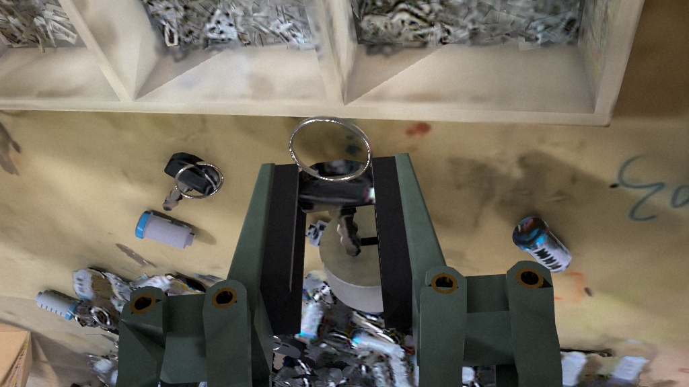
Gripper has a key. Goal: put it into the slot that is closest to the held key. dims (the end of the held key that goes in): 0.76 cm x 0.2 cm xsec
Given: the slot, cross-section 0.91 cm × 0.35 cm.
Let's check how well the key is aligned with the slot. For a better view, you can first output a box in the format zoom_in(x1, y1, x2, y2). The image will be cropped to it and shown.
zoom_in(300, 200, 400, 300)
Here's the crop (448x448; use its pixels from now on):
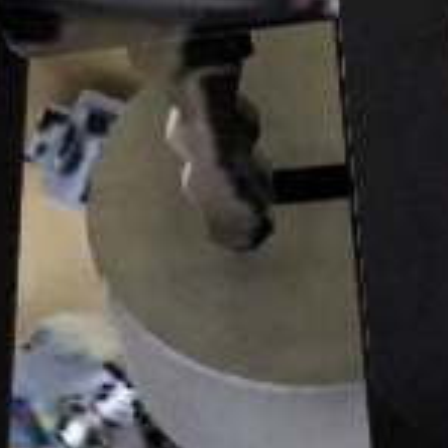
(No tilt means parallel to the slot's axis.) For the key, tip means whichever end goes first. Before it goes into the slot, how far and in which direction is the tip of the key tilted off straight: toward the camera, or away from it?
6° away from the camera
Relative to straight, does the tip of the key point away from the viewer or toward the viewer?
away
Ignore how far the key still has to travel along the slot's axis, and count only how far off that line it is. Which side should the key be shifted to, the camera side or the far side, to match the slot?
The far side, 5 mm.
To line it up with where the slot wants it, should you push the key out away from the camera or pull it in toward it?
Push out
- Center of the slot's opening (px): (322, 183)
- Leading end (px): (245, 241)
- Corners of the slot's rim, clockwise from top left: (270, 172), (372, 162), (374, 193), (272, 203)
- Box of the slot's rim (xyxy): [270, 162, 374, 203]
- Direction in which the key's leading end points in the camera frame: [0.15, 0.58, 0.80]
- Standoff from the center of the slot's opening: 1 mm
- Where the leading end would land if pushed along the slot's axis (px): (246, 248)
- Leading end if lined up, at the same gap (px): (321, 176)
